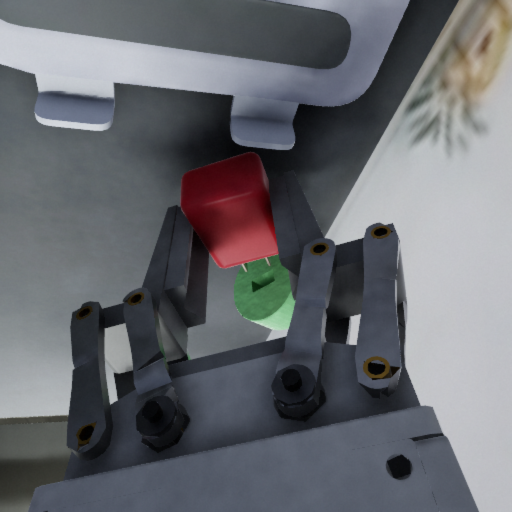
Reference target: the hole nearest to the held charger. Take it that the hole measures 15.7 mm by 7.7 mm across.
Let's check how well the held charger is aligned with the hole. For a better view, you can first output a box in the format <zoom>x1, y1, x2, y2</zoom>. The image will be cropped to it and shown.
<zoom>150, 160, 330, 340</zoom>
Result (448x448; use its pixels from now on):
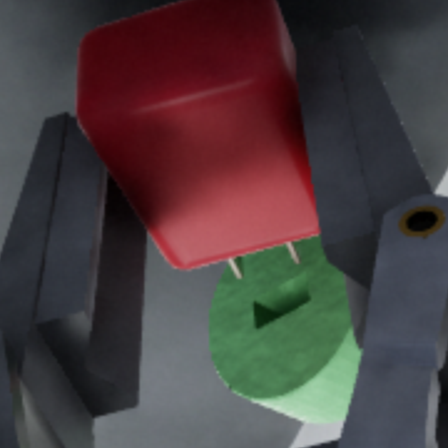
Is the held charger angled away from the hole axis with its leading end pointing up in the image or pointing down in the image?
Down
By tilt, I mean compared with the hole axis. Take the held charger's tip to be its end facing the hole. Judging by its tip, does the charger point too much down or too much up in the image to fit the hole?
down
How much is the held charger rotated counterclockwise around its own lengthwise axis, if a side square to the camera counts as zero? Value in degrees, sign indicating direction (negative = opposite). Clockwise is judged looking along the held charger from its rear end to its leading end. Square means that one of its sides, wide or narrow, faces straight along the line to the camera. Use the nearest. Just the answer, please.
-16
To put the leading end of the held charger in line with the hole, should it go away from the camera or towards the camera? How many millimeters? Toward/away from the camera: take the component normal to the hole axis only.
Away, 2.9 mm
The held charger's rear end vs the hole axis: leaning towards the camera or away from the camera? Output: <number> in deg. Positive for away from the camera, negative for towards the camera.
-15
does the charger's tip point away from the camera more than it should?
yes
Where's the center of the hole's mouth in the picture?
x=280, y=300
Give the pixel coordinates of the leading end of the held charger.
x=268, y=260
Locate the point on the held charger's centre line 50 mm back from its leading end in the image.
x=186, y=99
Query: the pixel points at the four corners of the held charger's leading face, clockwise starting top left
x=235, y=256, x=299, y=240, x=303, y=264, x=237, y=280
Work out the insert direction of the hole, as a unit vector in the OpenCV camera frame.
[0.66, 0.36, 0.66]
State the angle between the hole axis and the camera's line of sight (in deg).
47°
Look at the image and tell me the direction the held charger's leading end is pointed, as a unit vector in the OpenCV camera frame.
[0.29, 0.57, 0.77]
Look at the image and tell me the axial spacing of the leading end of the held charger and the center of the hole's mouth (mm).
11.2 mm
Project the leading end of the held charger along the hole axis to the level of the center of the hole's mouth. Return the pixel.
x=302, y=278
